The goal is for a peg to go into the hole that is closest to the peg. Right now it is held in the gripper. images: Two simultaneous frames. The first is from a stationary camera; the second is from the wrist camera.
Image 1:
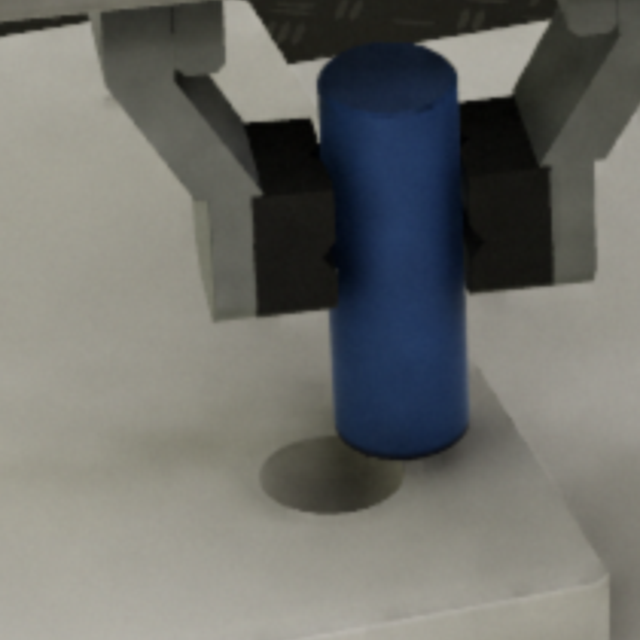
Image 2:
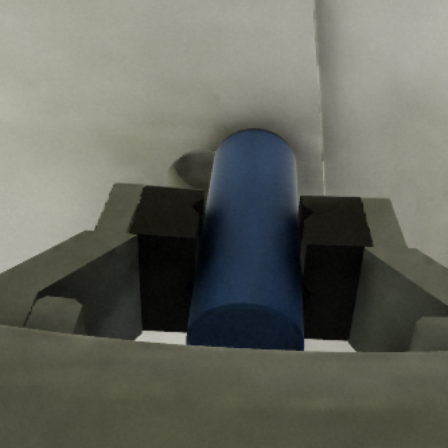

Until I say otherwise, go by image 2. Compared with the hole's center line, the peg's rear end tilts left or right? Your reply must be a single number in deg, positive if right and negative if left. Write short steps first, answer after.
Leading end at (254, 163)
30 mm back along its center line: (249, 261)
If it were straight, that would be at (254, 251)
The difference has a component of 3.8 px left
At about 6.43 px/mm, that's 3.8 / 6.43 = 0.6 mm
Its rear end leans asin(0.6 / 30) = 1° that way, so its leading end points right
Answer: -1
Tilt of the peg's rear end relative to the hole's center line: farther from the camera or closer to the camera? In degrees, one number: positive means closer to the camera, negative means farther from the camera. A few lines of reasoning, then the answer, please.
Leading end at (254, 163)
30 mm back along its center line: (249, 261)
If it were straight, that would be at (254, 251)
The difference has a component of 10.3 px farther from the camera
At about 5.23 px/mm, that's 10.3 / 5.23 = 2.0 mm
Its rear end leans asin(2.0 / 30) = 4° that way, so its leading end points closer to the camera
Answer: -4
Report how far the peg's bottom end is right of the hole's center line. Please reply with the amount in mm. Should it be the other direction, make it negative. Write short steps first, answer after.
Leading end at (254, 163), hole at (206, 188)
Gap along the axis ≈ 1.5 mm
Pushed straight in, it lands at (255, 159)
Its miss has a component of 46.5 px right
Scale that way ≈ 5.02 px/mm
Offset = 46.5 / 5.02 = 9.3 mm
Answer: 9.3
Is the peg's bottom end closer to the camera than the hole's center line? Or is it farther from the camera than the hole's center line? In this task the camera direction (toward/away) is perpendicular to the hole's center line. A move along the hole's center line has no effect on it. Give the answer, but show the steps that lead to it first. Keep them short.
Image 2: leading end at (254, 163), hole at (206, 188)
Image 1: leading end at (402, 423), hole at (331, 473)
Let g be the gap along the axis, d the offset away from image 2's camera, and s the offset to the right in image 2
s ≈ 9.3 mm
In image 2 it looks -6.1 mm out along the axis: 0.49 g + 0.87 d - 0.06 s = -6.1
In image 1 it looks 5.7 mm out along the axis: 0.84 g - 0.53 d + 0.05 s = 5.7
Solving: g = 1.6 mm, d = -7.3 mm
Answer: Closer
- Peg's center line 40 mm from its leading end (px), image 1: (389, 139)
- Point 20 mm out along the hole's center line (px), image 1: (326, 327)
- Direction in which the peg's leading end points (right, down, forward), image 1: [0.08, 0.84, 0.53]
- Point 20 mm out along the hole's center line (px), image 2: (198, 244)
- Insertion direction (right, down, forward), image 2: [-0.05, -0.37, 0.93]
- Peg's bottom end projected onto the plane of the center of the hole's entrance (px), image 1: (402, 434)
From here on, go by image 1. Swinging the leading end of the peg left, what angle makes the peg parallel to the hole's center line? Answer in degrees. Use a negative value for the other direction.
1
